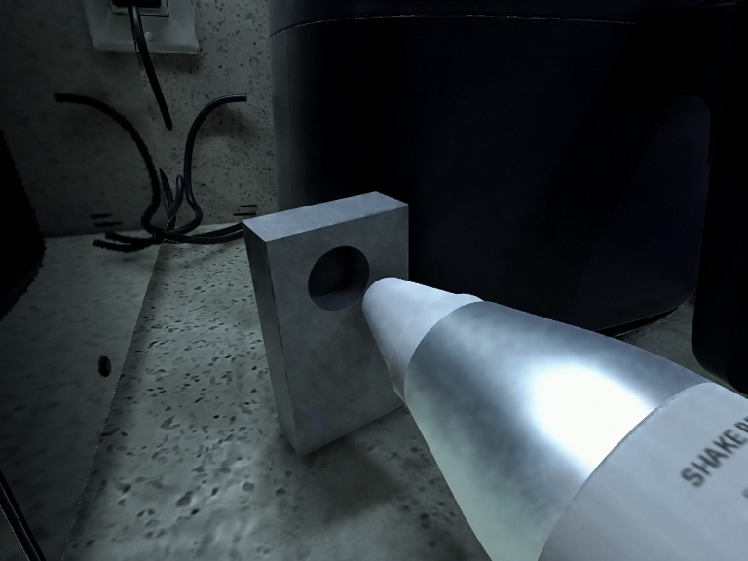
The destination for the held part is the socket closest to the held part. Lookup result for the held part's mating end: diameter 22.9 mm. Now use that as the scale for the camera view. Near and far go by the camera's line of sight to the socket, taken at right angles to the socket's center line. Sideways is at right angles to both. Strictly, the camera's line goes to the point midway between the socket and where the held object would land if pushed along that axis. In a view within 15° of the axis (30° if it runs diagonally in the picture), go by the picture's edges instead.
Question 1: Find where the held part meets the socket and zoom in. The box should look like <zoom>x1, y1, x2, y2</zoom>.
<zoom>200, 160, 600, 560</zoom>
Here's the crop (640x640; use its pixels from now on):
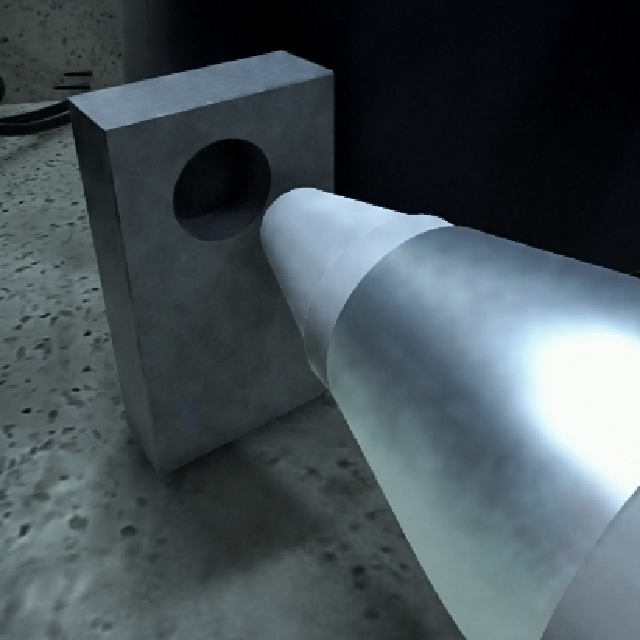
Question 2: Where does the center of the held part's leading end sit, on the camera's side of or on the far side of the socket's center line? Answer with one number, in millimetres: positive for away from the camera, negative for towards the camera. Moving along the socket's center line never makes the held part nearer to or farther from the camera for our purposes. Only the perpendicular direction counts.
+15.5
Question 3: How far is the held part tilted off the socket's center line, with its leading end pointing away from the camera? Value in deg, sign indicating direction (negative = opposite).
+3
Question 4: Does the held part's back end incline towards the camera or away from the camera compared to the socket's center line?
Towards
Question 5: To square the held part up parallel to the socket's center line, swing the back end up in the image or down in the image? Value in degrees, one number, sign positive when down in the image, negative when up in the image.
-2
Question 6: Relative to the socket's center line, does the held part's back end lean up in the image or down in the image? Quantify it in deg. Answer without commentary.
2 deg down
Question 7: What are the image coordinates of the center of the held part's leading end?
(290,221)
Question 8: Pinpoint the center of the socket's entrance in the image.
(224,190)
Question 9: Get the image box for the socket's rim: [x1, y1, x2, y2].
[172, 138, 271, 241]
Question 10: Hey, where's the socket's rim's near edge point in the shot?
(186,163)
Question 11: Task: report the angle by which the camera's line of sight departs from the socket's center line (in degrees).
38
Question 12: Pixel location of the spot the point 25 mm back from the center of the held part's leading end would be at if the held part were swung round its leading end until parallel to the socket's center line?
(362,273)
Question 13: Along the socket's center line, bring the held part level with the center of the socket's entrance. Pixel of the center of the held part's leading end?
(276,210)
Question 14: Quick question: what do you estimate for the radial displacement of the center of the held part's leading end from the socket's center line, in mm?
15.9
